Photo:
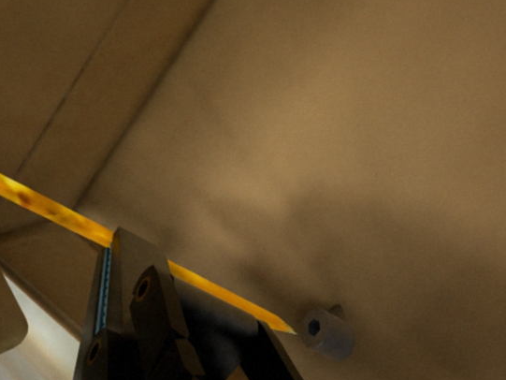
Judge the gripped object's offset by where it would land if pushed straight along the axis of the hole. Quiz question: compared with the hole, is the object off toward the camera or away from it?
Toward it

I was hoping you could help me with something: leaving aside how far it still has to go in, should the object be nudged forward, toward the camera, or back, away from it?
back

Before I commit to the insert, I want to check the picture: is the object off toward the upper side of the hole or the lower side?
It's off toward the lower side in the picture.

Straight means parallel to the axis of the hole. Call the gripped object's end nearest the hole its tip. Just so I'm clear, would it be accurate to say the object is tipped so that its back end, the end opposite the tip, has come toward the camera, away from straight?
Yes

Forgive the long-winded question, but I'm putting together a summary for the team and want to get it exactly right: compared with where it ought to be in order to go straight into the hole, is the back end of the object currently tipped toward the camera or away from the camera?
Toward

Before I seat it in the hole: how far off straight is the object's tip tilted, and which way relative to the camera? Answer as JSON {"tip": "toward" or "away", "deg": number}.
{"tip": "away", "deg": 6.9}
